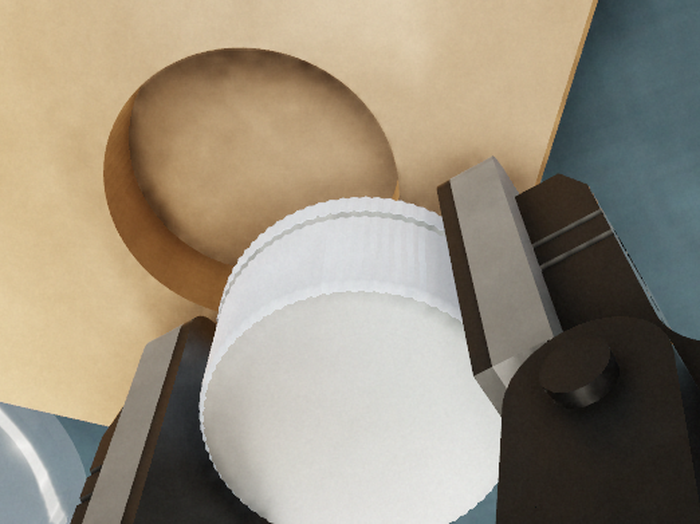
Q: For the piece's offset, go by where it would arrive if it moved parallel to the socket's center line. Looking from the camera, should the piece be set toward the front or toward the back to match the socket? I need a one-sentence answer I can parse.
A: It should be set toward the front.

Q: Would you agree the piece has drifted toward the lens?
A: No

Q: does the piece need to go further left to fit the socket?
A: yes

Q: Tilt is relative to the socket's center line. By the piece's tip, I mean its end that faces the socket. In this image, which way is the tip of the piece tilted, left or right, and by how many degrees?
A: Left, 4 degrees
